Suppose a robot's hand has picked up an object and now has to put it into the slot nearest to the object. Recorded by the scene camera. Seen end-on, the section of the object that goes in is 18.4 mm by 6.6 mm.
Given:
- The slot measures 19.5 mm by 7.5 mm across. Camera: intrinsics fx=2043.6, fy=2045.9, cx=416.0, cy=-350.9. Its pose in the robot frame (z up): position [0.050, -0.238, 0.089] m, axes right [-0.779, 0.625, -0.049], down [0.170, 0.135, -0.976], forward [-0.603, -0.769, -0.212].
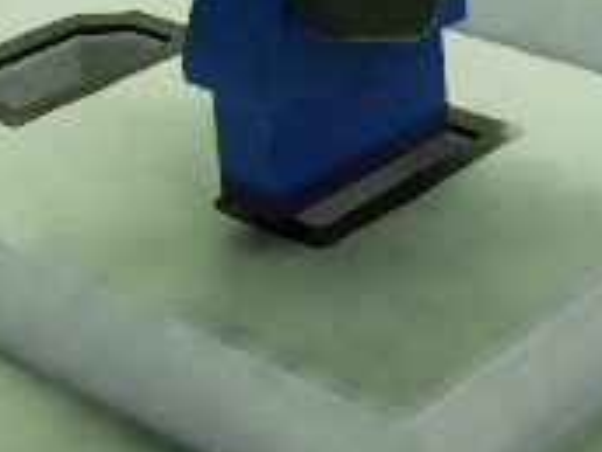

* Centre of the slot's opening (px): x=371, y=166
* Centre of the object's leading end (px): x=338, y=163
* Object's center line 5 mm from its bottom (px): x=333, y=103
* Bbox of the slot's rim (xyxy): [249, 110, 485, 229]
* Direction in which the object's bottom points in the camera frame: [0.07, 0.98, 0.21]
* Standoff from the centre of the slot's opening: 2.1 mm
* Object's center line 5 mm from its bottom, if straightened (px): x=335, y=103
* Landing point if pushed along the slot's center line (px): x=340, y=188
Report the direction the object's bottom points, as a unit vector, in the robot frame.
[-0.01, 0.01, -1.00]
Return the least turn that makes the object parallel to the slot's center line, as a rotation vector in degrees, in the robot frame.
[-1, -1, 0]
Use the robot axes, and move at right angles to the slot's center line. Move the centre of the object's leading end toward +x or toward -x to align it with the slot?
-x
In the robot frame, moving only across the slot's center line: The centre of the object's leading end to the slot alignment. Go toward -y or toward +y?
-y
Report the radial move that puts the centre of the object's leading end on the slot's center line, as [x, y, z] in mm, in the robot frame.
[-4.0, -1.3, 0.0]
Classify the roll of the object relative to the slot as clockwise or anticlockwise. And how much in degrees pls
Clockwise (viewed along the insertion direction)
Clockwise, 2 degrees
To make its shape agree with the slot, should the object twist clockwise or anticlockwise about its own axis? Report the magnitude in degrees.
Anticlockwise, 2 degrees
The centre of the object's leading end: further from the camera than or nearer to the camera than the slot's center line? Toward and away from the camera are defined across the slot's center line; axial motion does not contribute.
Nearer
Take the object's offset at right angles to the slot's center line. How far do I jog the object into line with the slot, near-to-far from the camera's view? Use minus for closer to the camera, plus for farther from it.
+3.3 mm
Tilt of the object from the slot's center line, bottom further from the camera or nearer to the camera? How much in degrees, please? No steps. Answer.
0 degrees
